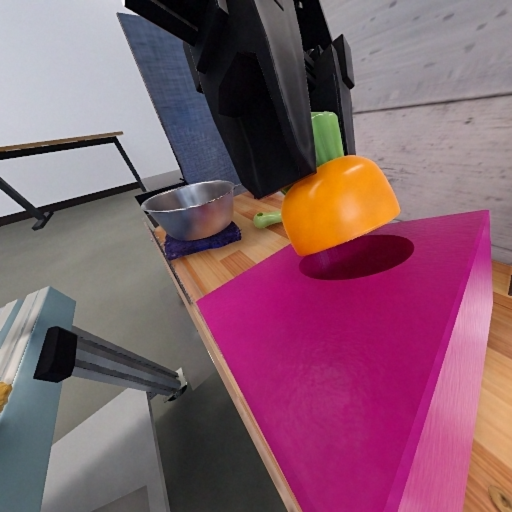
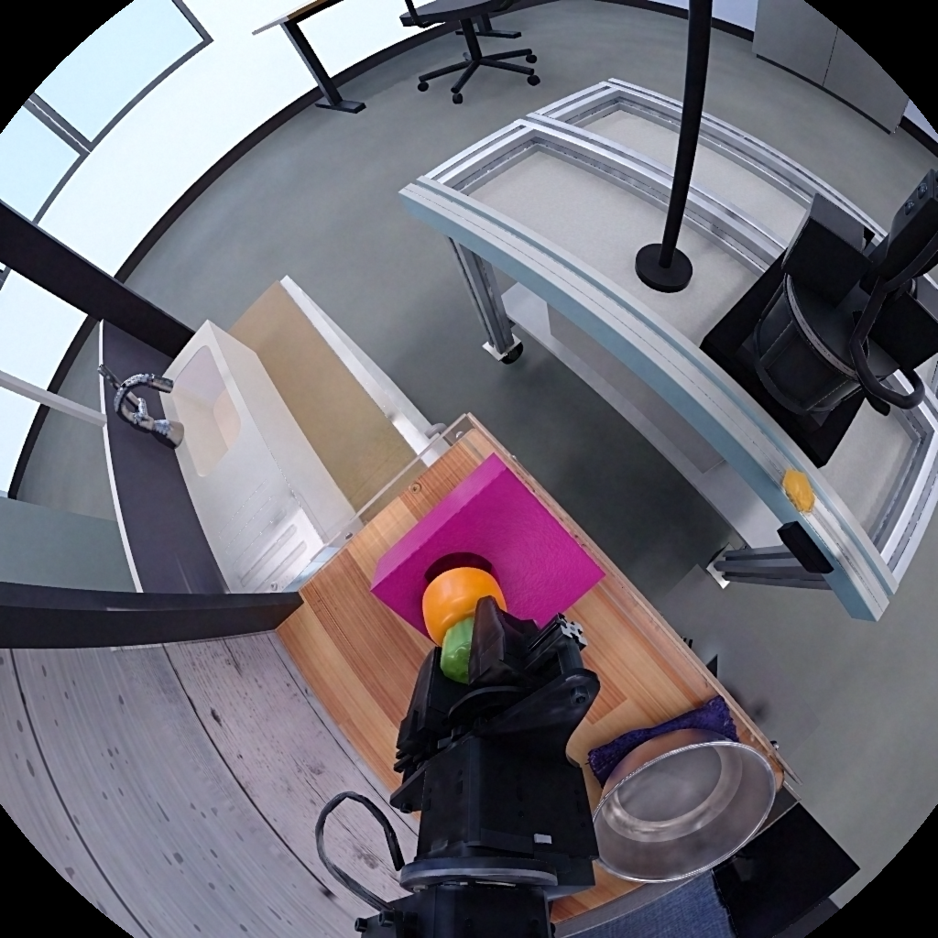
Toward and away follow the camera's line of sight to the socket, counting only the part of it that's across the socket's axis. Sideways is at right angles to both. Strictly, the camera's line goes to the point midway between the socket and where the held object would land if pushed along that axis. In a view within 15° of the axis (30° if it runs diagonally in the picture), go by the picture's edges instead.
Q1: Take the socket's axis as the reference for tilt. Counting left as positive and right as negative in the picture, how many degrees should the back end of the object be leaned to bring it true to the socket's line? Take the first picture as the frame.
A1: -9°

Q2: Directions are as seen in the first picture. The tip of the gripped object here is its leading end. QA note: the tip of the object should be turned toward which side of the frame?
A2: Left

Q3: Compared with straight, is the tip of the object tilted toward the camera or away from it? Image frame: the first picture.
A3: The tip is tilted 11° toward the camera.
